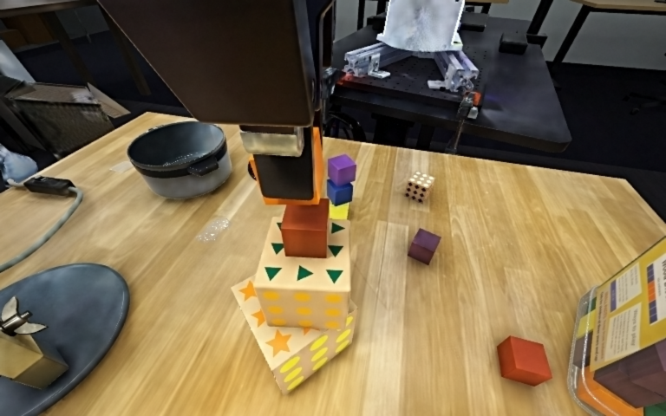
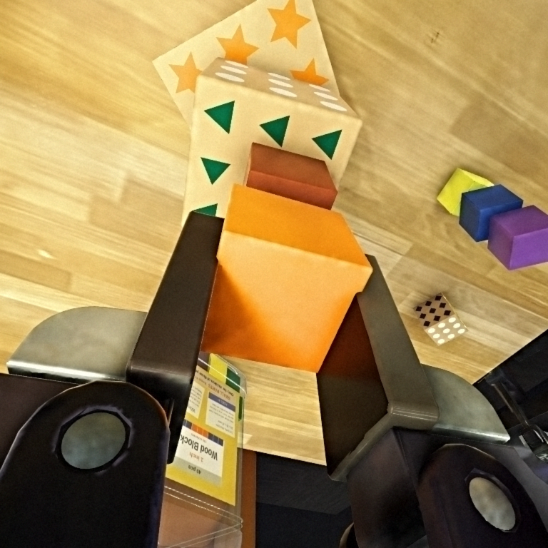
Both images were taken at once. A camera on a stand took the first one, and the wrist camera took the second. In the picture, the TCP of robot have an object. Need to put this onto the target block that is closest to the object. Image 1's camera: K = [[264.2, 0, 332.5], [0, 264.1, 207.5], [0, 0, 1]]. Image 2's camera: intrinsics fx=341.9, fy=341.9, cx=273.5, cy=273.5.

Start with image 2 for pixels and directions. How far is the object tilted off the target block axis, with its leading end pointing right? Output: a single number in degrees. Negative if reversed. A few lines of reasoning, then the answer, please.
Leading end at [272, 247]
20 mm back along its center line: [276, 295]
If it were straight, that would be at [275, 304]
The difference has a component of 2.2 px right
At about 5.26 px/mm, that's 2.2 / 5.26 = 0.4 mm
Its tail end leans asin(0.4 / 20) = 1° that way, so its leading end points left
Final answer: -1
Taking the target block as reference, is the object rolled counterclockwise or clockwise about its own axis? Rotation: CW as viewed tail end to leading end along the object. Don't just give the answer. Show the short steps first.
Across its leading end, its midline runs from [220, 234] to [322, 260]
Matched to the target block, that would run from [220, 235] to [323, 258]
So it's rolled about 2° clockwise
Final answer: Clockwise
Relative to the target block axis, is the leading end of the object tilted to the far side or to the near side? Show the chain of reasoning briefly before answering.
If it were straight, the object would be seen about 33° from end-on
It's seen about 27° from end-on
Its tail end leans 33 - 27 = 6° to the near side, so its leading end points to the far side
Final answer: Far side
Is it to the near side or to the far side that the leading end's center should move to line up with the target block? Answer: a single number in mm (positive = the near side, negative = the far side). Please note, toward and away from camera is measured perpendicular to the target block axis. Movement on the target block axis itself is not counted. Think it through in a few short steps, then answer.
Image 2: leading end at [272, 247], target block at [283, 219]
Image 1: leading end at [296, 187], target block at [306, 212]
Let g be the gap along the axis, d the offset away from image 2's camera, and s the offset to the right in image 2
s ≈ -3.2 mm
In image 2 it looks 6.2 mm out along the axis: 0.47 g + 0.88 d + 0.03 s = 6.2
In image 1 it looks 12.6 mm out along the axis: 0.71 g + 0.11 d + 0.69 s = 12.6
Solving: g = 21.5 mm, d = -4.3 mm
Final answer: -4.3
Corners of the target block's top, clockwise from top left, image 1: [288, 196], [329, 198], [326, 230], [279, 228]
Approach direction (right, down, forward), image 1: [-0.02, 0.72, 0.69]
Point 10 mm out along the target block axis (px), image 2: [284, 237]
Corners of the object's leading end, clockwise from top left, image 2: [233, 182], [342, 212], [305, 300], [209, 278]
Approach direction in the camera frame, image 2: [-0.03, -0.60, 0.80]
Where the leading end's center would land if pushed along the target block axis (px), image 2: [271, 207]
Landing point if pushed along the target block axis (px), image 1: [299, 217]
